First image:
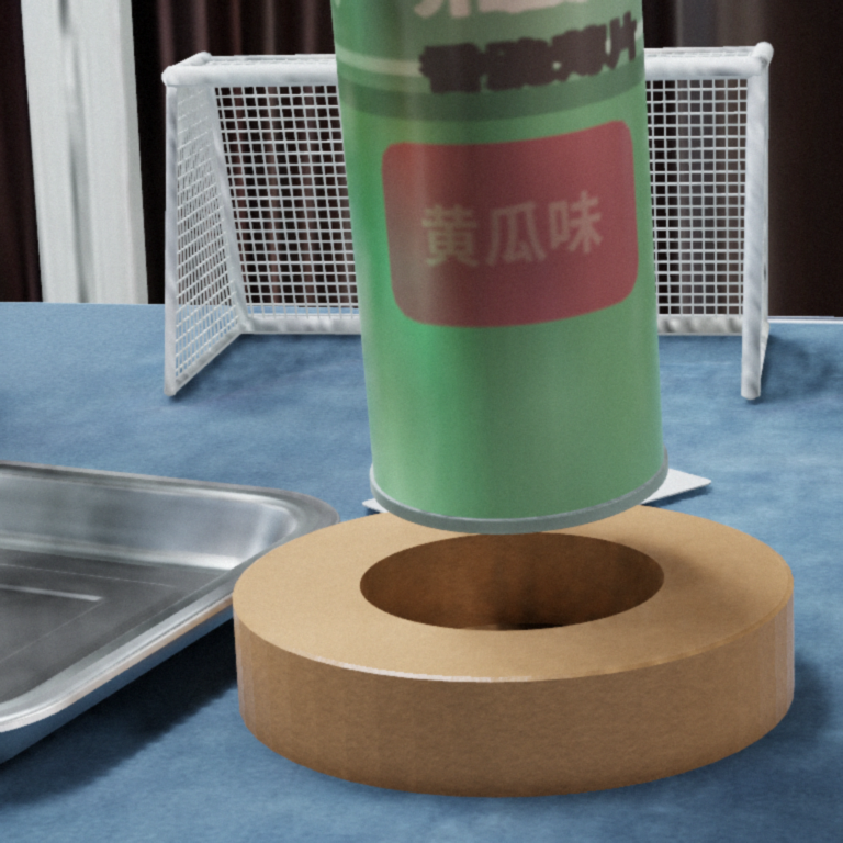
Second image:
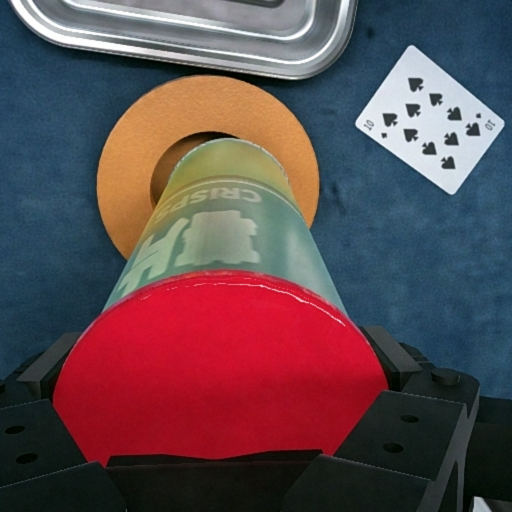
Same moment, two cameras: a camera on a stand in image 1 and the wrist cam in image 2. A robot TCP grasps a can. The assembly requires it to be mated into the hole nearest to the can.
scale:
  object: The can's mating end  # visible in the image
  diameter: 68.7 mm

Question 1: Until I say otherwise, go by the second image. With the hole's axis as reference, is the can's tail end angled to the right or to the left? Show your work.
Leading end at (228, 202)
50 mm back along its center line: (228, 228)
If it were straight, that would be at (239, 228)
The difference has a component of 11.4 px to the left
At about 2.17 px/mm, that's 11.4 / 2.17 = 5.3 mm
Its tail end leans asin(5.3 / 50) = 6° that way, so its leading end points to the right
Answer: left
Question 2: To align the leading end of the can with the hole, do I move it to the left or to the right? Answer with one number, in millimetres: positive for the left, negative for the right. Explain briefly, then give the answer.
Leading end at (228, 202), hole at (211, 192)
Gap along the axis ≈ 22.6 mm
Pushed straight in, it lands at (224, 192)
Its miss has a component of 13.6 px to the right
Scale that way ≈ 1.72 px/mm
Offset = 13.6 / 1.72 = 7.9 mm
Answer: +7.9
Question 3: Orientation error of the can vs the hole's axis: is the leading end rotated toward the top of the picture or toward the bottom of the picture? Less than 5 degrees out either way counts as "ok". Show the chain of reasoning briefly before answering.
Leading end at (228, 202)
50 mm back along its center line: (228, 228)
If it were straight, that would be at (239, 228)
The difference has a component of 0.6 px toward the top of the picture
At about 2.09 px/mm, that's 0.6 / 2.09 = 0.3 mm
Its tail end leans asin(0.3 / 50) = 0° that way
Answer: ok
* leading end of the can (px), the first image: (519, 475)
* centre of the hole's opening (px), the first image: (511, 578)
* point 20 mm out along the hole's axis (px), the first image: (508, 495)
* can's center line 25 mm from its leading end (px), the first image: (512, 373)
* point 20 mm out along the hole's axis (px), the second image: (213, 201)
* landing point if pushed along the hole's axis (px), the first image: (522, 568)
